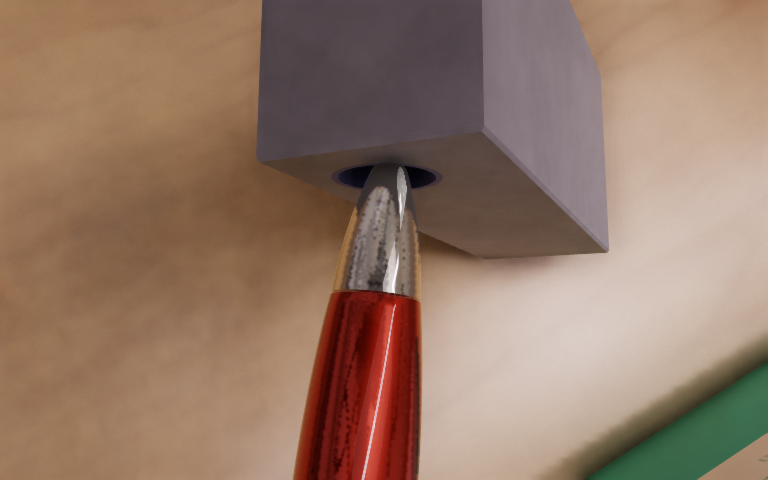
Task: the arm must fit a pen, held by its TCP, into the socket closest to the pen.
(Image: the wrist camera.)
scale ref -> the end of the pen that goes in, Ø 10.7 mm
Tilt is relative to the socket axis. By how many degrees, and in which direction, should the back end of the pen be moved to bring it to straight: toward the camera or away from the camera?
2°, away from the camera

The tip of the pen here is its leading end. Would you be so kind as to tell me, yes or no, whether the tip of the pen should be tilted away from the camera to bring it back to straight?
No

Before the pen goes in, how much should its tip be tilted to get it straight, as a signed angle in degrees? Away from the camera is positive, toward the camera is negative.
-2°

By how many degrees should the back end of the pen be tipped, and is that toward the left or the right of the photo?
5°, toward the right.

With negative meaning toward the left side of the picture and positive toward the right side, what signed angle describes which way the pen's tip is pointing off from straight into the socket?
+5°

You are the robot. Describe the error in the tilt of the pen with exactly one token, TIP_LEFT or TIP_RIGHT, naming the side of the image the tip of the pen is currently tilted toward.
TIP_RIGHT

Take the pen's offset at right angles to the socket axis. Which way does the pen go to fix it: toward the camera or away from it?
Away from the camera, 7 mm.

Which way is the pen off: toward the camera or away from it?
Toward the camera, 7 mm.

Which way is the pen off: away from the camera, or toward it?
toward
